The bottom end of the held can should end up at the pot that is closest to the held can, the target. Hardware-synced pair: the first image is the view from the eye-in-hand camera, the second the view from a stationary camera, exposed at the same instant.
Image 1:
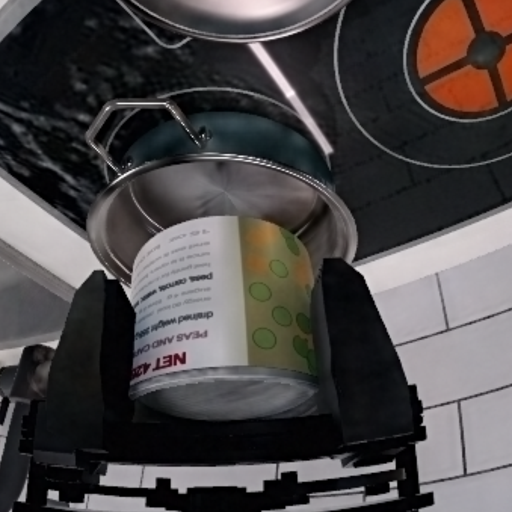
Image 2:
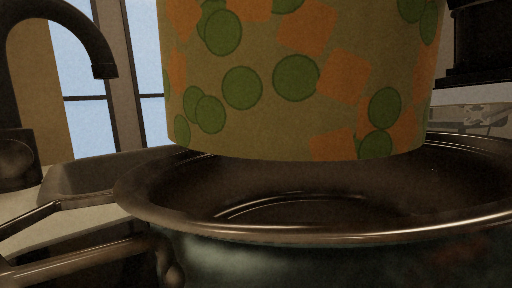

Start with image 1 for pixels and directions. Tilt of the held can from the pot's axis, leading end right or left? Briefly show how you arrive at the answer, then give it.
Leading end at (222, 276)
50 mm back along its center line: (225, 405)
If it were straight, that would be at (209, 408)
The difference has a component of 15.4 px right
At about 3.24 px/mm, that's 15.4 / 3.24 = 4.8 mm
Its back end leans asin(4.8 / 50) = 6° that way, so its leading end points left
Answer: left
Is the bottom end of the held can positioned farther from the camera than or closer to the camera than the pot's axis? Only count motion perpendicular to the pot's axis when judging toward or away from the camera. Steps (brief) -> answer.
Image 1: leading end at (222, 276), pot at (220, 254)
Image 2: leading end at (288, 128), pot at (305, 149)
Let g be the gap along the axis, d the offset away from image 1's camera, and s the offset to the right in image 1
s ≈ 1.4 mm
In image 1 it looks 8.2 mm out along the axis: 0.83 g + 0.56 d = 8.2
In image 2 it looks -4.5 mm across the axis (right is positive): -0.98 d + 0.19 s = -4.5
Solving: g = 6.6 mm, d = 4.9 mm
Answer: farther
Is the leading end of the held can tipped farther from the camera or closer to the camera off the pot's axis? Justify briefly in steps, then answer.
If it were straight, the held can would be seen about 58° from end-on
It's seen about 54° from end-on
Its back end leans 58 - 54 = 4° closer to the camera, so its leading end points farther from the camera
Answer: farther
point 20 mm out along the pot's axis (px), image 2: (300, 79)
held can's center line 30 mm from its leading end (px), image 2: (290, 13)
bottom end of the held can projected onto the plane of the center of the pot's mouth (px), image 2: (289, 151)
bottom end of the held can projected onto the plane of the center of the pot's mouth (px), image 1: (223, 261)
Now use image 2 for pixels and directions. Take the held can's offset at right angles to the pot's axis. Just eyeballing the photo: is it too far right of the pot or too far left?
It's too far left.
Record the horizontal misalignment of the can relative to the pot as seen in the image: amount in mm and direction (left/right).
4.6 mm left
